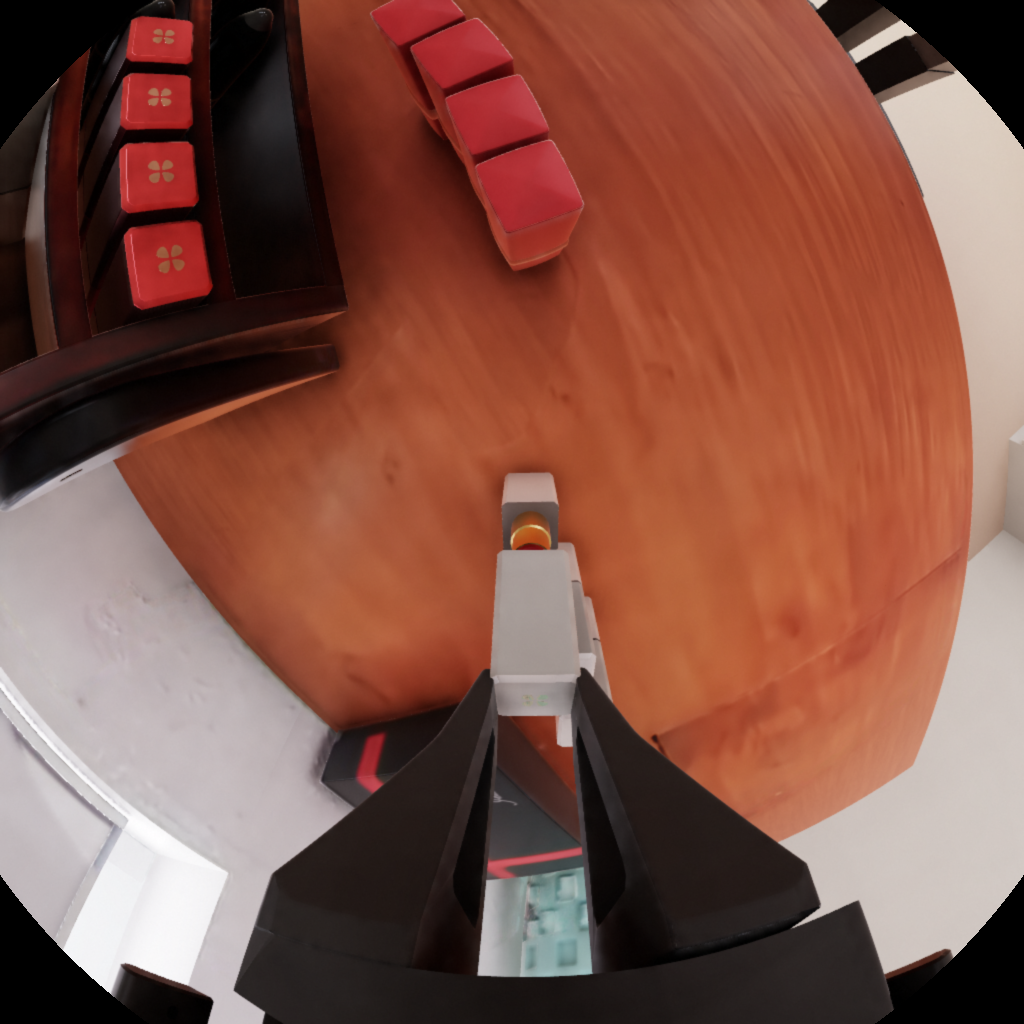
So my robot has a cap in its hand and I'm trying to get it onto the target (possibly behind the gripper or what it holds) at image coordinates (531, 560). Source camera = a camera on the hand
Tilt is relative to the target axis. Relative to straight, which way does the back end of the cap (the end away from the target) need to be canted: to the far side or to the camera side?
Camera side
